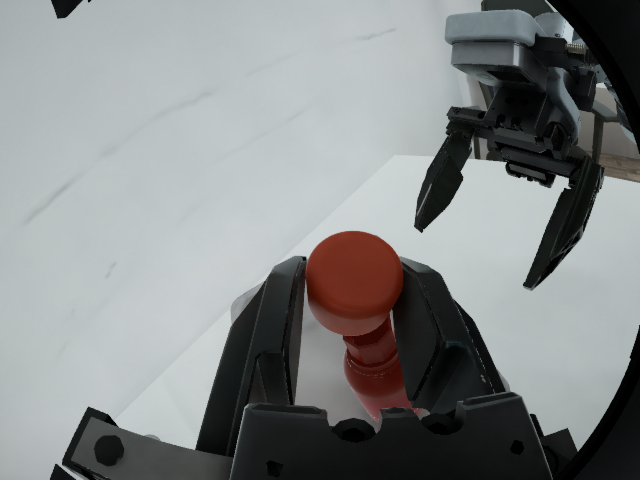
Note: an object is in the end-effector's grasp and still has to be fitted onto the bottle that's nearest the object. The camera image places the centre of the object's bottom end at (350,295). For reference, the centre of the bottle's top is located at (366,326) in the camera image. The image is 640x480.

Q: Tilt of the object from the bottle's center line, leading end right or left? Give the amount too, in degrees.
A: Left, 14°
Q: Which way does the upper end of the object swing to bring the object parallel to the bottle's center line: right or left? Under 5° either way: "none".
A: Left
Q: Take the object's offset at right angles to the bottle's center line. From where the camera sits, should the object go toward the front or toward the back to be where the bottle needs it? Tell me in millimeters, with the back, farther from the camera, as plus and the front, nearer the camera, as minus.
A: +12 mm
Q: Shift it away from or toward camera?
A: Away
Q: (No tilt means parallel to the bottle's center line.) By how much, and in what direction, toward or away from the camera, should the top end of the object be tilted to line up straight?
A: 24° away from the camera
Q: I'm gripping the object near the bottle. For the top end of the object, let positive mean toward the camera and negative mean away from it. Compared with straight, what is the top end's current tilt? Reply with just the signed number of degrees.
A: 24
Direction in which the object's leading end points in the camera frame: [0.00, 0.57, 0.82]
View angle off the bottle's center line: 38°
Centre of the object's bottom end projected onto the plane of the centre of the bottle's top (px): (372,347)
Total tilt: 27°
